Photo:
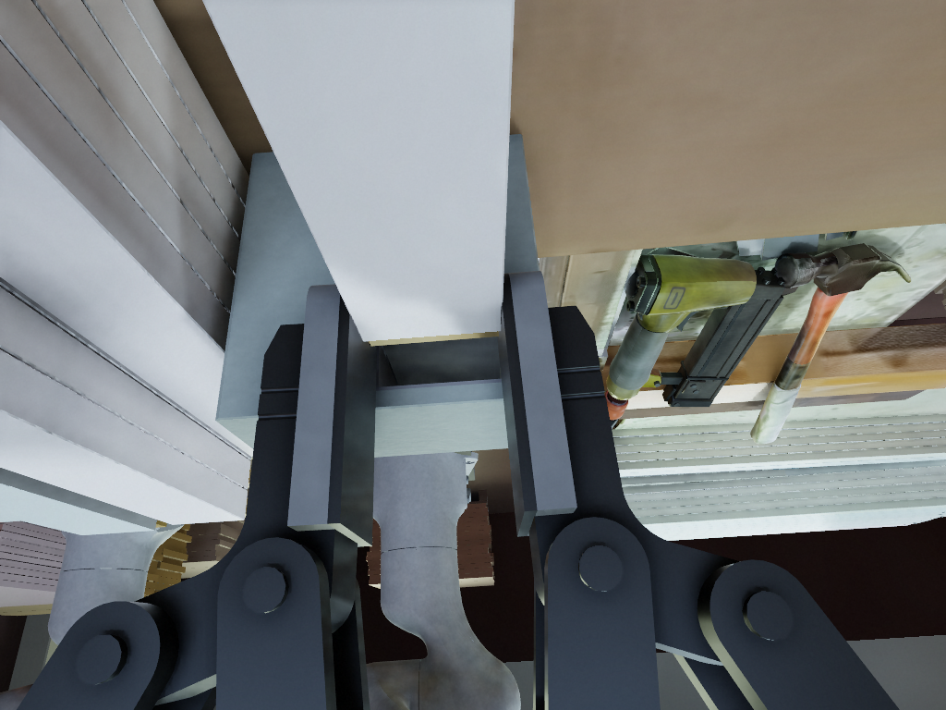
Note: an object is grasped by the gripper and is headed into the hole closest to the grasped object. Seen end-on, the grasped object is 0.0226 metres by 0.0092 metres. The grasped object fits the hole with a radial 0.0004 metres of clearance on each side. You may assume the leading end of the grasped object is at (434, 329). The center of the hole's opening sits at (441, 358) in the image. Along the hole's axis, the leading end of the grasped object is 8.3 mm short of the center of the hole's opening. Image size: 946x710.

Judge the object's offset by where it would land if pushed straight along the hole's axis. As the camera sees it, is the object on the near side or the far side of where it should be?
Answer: the far side
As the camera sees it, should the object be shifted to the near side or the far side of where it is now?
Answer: the near side
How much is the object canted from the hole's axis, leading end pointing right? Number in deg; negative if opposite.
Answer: 0
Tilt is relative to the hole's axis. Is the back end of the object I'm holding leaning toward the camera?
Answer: Yes.
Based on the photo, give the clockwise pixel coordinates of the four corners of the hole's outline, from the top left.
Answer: (379, 339), (501, 330), (505, 378), (378, 387)
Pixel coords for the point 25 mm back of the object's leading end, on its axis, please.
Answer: (418, 247)
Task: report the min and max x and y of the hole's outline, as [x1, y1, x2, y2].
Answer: [378, 330, 505, 387]
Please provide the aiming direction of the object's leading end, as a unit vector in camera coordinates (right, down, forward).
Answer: [0.03, 0.40, 0.91]
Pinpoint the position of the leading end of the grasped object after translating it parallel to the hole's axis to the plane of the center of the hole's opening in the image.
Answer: (438, 350)
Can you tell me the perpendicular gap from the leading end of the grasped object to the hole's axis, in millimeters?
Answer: 1.7
